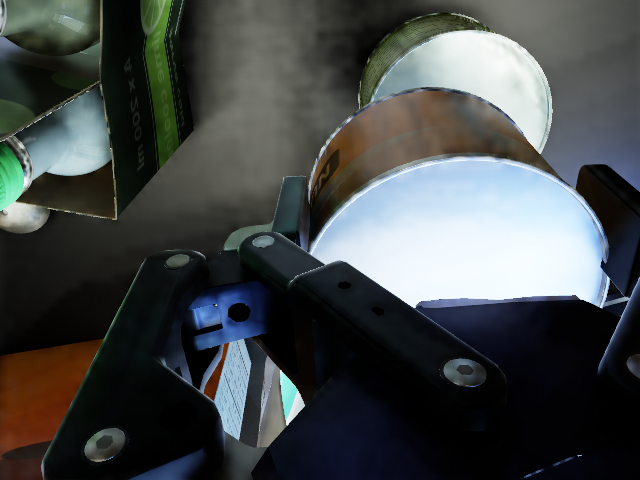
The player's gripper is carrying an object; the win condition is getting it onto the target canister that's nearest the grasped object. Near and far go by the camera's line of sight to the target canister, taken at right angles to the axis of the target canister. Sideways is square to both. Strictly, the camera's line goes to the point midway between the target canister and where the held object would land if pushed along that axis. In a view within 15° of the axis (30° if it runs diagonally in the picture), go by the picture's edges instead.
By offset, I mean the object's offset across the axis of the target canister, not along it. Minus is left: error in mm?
-26.0 mm

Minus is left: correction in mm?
26.0 mm
